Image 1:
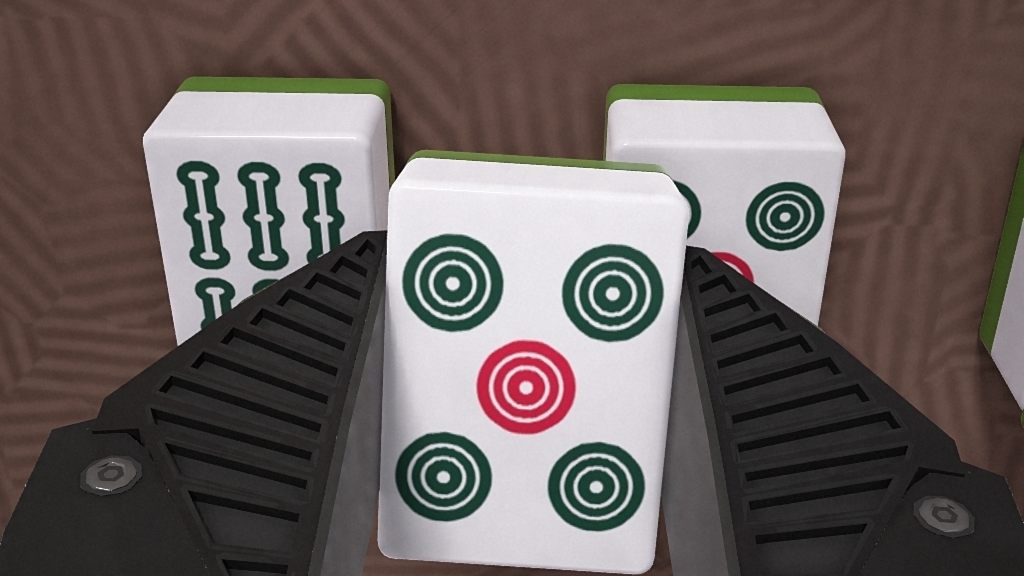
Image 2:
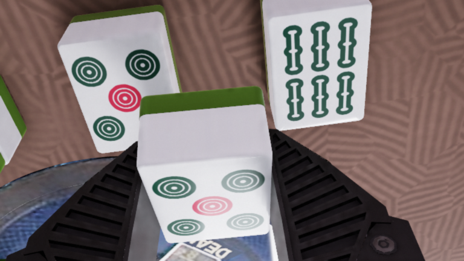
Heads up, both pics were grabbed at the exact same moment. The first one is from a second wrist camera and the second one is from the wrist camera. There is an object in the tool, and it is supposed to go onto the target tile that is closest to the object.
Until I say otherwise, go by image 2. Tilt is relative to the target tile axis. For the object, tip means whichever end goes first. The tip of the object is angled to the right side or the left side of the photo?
It is angled to the left side.
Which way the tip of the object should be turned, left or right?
It should be turned to the right.
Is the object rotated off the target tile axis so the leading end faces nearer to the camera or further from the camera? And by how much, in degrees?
15° nearer
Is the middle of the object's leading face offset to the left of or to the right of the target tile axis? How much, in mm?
30.1 mm right
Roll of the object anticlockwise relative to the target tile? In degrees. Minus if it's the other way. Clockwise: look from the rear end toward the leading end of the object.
-3
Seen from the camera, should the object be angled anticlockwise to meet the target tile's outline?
Yes
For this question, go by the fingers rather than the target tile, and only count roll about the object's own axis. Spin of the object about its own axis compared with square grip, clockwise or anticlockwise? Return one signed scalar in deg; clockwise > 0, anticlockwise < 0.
1
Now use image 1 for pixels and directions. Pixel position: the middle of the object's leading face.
(528, 328)
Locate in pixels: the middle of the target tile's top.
(715, 284)
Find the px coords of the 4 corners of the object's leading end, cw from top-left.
(410, 147), (670, 163), (638, 496), (397, 480)
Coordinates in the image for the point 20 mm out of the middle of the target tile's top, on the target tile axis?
(731, 353)
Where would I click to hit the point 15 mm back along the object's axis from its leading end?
(527, 361)
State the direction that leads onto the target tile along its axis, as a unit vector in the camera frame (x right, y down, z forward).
[0.04, -0.51, 0.86]
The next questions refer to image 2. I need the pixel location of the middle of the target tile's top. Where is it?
(125, 98)
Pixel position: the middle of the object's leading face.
(208, 139)
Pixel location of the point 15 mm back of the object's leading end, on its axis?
(210, 177)
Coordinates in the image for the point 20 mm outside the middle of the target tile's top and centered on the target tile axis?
(117, 130)
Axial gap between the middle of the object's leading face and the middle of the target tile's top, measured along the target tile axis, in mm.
23.5 mm
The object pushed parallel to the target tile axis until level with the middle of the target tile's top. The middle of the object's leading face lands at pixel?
(207, 101)
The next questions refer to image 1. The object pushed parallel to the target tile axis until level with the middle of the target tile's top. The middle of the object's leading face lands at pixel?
(532, 249)
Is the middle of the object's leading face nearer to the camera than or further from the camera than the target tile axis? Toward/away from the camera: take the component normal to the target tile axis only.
nearer
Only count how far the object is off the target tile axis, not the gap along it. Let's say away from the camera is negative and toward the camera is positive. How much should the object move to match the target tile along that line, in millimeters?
-9.7 mm
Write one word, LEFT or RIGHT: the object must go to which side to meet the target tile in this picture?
RIGHT
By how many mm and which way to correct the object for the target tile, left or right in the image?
28.7 mm right
